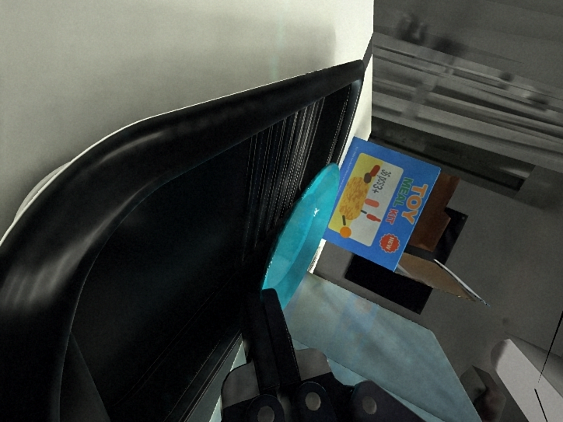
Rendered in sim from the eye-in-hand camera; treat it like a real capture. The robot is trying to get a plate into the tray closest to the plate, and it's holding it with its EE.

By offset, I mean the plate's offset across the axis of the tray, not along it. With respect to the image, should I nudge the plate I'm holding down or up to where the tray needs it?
up
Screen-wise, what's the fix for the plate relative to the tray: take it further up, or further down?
Take it further up on the screen.
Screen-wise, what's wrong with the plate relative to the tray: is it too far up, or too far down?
It's too far down on the screen.
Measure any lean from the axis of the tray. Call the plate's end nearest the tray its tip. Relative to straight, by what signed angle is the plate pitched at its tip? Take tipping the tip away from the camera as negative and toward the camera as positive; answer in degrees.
-4°
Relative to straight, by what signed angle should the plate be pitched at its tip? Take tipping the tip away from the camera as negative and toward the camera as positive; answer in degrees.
+4°
